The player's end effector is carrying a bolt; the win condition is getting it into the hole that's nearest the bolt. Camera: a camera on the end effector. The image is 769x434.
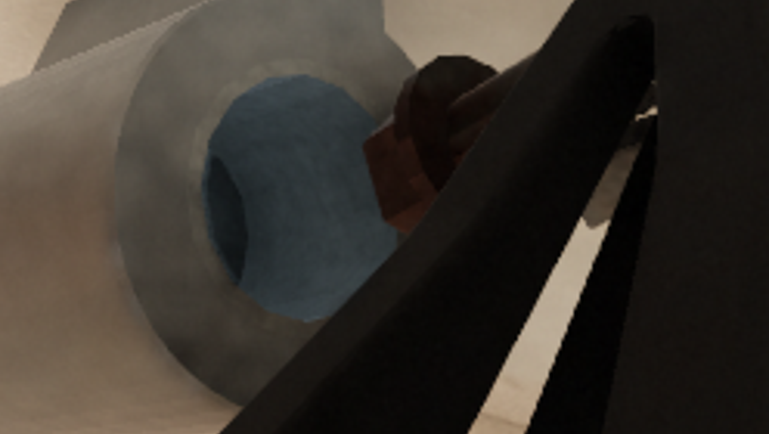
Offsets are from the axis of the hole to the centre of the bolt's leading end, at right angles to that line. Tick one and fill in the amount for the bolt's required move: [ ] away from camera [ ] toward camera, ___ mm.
Toward camera, 11.9 mm

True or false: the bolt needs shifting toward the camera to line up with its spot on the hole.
True

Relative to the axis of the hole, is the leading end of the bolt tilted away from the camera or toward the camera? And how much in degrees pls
toward, 5.1°
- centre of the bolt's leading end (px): (421, 181)

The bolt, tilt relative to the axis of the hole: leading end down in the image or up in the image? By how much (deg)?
down, 12.4°

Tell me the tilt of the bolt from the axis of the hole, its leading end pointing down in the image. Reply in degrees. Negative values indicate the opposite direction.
12.4
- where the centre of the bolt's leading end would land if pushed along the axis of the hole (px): (404, 185)
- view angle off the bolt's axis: 49.0°
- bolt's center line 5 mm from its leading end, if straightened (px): (456, 172)
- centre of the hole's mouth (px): (306, 194)
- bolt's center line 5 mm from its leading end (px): (455, 160)
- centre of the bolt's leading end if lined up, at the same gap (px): (324, 189)
